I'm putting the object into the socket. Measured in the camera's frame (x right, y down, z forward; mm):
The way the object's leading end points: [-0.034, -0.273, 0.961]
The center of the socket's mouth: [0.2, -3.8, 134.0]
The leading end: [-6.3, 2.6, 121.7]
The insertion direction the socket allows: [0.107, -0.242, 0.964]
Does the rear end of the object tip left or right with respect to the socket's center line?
right

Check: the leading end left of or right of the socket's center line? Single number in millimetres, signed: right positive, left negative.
-5.0

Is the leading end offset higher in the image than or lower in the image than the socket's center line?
lower

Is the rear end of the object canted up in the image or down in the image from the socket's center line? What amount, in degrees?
down, 2°
